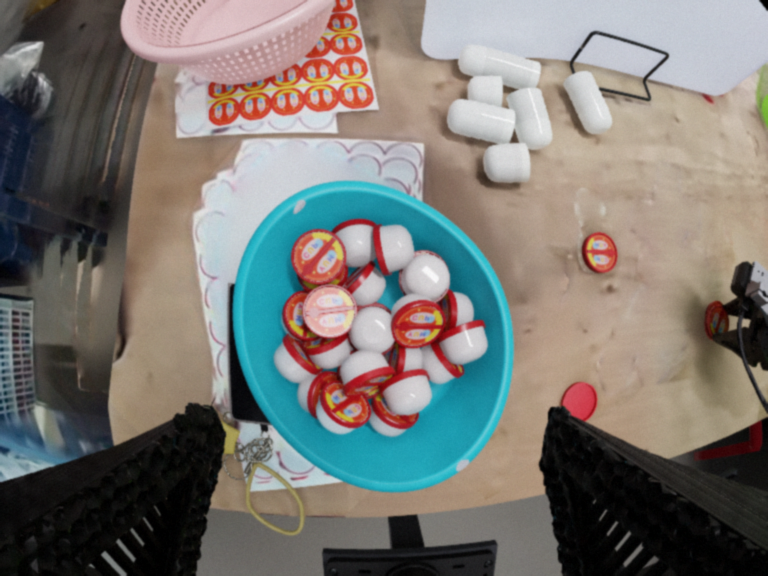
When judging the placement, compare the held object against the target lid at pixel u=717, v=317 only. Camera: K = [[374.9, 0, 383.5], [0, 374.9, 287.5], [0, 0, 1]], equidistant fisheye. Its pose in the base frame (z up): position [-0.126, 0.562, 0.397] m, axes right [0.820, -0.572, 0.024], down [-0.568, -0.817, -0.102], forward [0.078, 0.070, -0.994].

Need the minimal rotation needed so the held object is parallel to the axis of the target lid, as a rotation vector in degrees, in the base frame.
[5, 1, 0]

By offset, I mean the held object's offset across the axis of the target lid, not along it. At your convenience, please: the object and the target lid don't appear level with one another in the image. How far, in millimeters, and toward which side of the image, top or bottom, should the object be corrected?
Toward the top, 7.3 mm

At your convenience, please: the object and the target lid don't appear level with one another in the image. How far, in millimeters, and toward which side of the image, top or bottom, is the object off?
Toward the bottom, 7.3 mm

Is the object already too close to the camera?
Yes

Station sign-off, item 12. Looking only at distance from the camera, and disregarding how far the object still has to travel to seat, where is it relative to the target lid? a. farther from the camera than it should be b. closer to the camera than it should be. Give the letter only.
b

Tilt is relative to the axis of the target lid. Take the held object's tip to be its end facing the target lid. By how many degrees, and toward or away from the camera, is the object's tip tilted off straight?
4 degrees, away from the camera.

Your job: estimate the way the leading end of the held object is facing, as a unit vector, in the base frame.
[0.02, -0.09, -1.00]

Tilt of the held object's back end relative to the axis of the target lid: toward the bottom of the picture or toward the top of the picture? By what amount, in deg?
3° up

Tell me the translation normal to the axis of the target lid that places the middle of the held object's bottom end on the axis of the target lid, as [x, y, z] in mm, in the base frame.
[11.8, 0.5, 0.0]

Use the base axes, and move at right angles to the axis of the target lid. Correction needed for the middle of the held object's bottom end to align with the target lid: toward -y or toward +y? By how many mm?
0.5 mm +y
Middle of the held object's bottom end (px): [717, 322]
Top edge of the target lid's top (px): [717, 300]
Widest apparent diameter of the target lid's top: 34 px
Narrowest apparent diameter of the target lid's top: 18 px
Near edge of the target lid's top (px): [708, 318]
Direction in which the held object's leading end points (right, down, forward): [0.04, 0.16, 0.99]
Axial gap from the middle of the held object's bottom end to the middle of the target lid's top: 6.9 mm
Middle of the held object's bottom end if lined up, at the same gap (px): [720, 317]
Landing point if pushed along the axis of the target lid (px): [714, 322]
